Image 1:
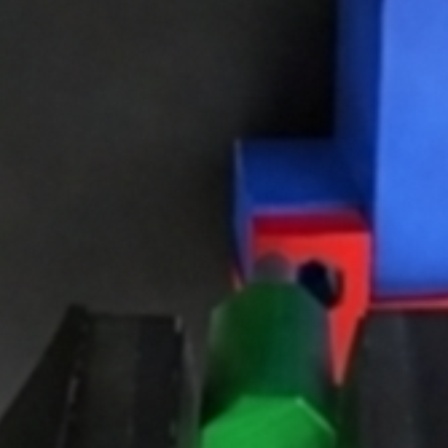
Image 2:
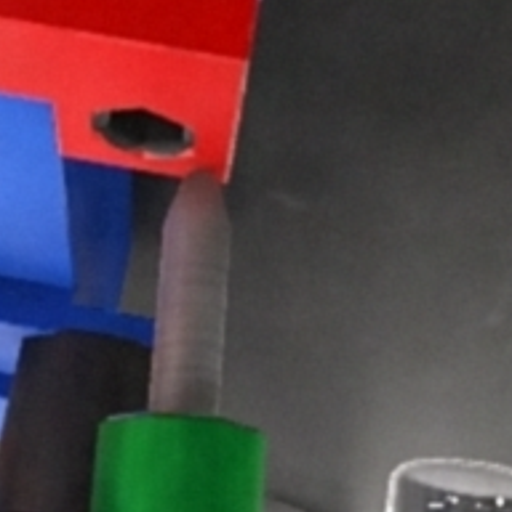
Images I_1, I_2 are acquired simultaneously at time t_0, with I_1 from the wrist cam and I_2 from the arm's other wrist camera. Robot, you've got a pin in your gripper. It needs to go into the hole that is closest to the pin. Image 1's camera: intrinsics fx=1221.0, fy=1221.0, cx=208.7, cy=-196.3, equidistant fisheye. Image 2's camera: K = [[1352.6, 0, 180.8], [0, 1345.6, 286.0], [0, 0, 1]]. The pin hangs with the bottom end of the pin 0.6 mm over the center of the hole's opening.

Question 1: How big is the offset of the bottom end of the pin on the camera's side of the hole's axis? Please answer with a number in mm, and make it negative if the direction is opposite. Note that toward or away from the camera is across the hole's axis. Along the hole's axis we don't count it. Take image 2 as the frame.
-5
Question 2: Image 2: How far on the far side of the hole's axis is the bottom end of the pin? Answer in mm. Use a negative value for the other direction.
+5
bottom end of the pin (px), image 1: [273, 257]
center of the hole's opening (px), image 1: [312, 287]
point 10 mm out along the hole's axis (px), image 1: [321, 316]
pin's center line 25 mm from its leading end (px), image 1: [271, 335]
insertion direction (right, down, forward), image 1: [-0.04, -0.02, 1.00]
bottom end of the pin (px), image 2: [201, 174]
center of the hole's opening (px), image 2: [142, 134]
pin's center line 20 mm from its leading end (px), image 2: [185, 384]
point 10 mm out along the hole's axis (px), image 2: [120, 238]
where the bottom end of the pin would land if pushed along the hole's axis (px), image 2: [202, 168]
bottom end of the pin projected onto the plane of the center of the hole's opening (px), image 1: [273, 256]
